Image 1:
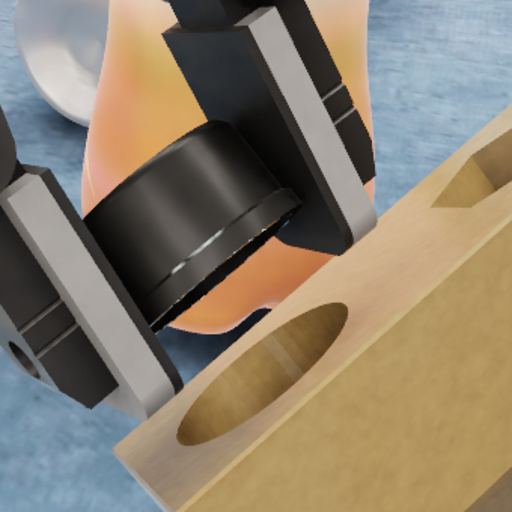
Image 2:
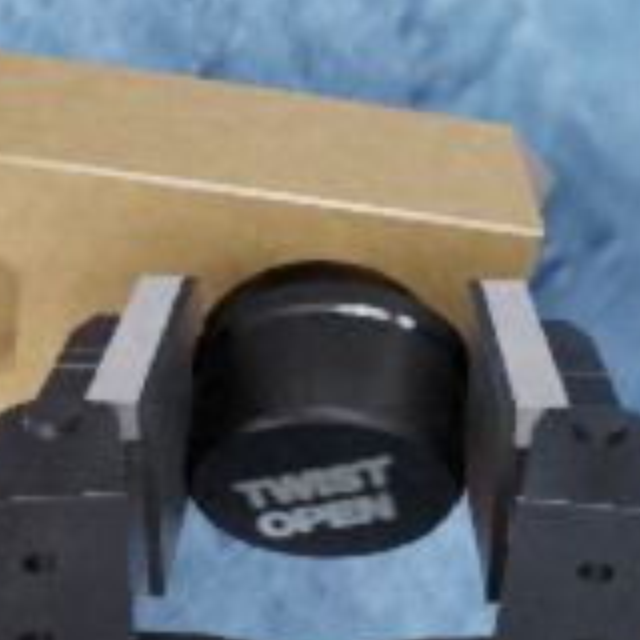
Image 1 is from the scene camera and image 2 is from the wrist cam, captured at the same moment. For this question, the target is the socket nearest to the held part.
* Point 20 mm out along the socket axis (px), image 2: (323, 464)
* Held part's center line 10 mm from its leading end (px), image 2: (329, 443)
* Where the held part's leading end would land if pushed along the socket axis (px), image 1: (294, 376)
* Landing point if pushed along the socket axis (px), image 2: (325, 279)

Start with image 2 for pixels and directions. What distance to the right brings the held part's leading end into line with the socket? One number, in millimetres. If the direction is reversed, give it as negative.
-2

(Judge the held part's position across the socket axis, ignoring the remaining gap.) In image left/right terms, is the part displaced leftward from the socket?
No
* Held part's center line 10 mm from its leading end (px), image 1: (171, 224)
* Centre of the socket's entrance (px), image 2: (317, 362)
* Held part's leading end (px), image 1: (216, 277)

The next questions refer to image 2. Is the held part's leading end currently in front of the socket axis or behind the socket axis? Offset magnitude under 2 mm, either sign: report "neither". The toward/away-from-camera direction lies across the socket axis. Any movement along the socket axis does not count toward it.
In front

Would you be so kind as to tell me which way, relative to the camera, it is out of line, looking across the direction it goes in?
Toward the camera
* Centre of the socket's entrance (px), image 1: (261, 372)
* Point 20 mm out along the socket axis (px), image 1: (182, 273)
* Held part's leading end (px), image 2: (331, 372)

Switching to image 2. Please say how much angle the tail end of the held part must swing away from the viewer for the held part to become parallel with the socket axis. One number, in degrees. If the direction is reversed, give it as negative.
-14.1

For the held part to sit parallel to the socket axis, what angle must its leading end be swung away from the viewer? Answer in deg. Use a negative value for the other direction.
+14.1

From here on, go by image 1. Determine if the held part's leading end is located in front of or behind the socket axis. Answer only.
In front

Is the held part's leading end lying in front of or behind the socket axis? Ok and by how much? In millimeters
13 mm in front
